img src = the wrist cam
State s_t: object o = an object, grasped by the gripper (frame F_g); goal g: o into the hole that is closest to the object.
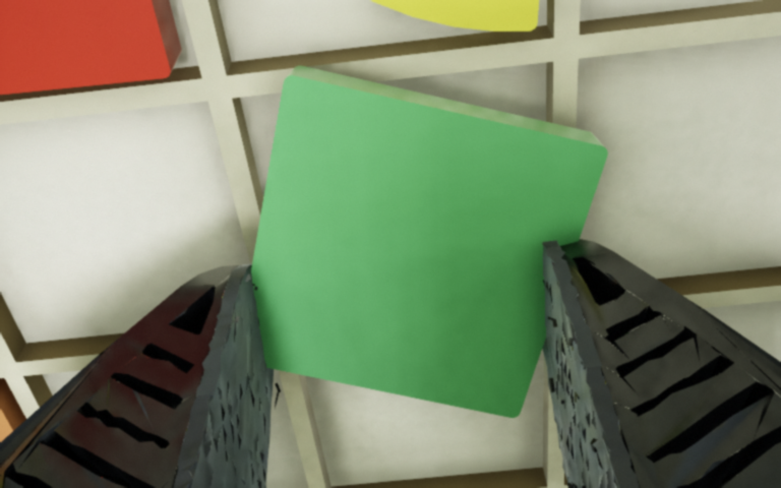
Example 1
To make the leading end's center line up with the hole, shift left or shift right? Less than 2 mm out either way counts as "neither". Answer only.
neither

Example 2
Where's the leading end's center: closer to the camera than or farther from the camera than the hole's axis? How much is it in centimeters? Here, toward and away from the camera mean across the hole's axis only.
0.06 cm closer

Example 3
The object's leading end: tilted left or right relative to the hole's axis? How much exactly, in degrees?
1.7 degrees right

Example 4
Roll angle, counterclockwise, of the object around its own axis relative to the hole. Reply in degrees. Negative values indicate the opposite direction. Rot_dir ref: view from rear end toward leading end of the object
-18.7

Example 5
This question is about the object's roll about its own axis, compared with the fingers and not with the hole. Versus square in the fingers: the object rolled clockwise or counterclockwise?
Clockwise

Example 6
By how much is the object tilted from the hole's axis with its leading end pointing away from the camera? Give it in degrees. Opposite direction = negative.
13.3

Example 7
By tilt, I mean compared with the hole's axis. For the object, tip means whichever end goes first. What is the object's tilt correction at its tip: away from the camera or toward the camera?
The tip needs 13.3° toward the camera.
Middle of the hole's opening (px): [406, 213]
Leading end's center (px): [411, 240]
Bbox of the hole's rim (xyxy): [229, 60, 554, 335]
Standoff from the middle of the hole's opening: 0.54 cm
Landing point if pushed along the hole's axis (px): [408, 208]
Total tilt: 13.4 degrees
